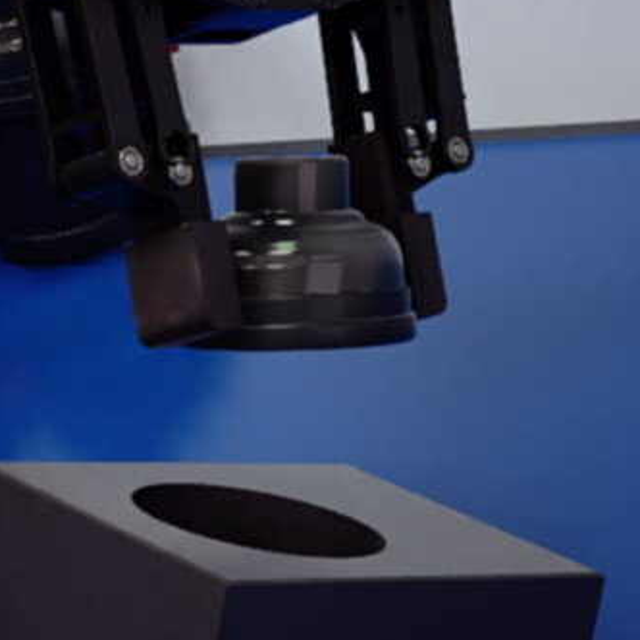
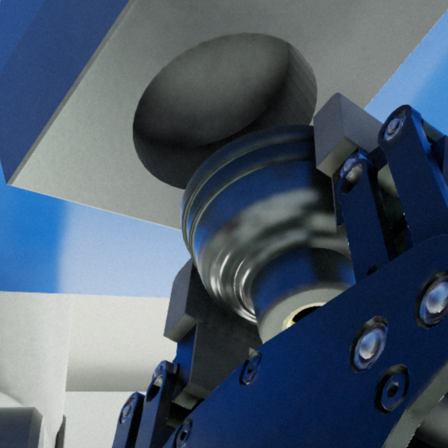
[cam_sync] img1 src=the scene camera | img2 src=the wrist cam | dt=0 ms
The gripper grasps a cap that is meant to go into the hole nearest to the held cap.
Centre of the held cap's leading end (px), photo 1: [295, 342]
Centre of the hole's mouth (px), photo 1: [259, 519]
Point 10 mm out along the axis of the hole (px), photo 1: [269, 463]
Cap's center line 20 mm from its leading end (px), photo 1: [292, 224]
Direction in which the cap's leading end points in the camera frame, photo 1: [0.02, 1.00, 0.06]
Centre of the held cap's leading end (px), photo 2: [283, 205]
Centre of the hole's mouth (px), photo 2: [229, 117]
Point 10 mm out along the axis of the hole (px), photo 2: [244, 144]
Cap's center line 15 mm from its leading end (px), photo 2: [296, 257]
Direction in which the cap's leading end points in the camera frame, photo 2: [-0.22, -0.65, 0.73]
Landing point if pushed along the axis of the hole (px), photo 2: [229, 114]
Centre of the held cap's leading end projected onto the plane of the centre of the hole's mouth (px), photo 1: [261, 519]
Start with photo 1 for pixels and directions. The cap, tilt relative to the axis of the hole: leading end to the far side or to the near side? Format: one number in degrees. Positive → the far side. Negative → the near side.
-6
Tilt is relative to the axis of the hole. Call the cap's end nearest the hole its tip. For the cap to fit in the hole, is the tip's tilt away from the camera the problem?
No
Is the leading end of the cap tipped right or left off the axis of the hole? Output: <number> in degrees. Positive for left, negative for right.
-12
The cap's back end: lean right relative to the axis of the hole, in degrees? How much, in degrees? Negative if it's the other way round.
-12
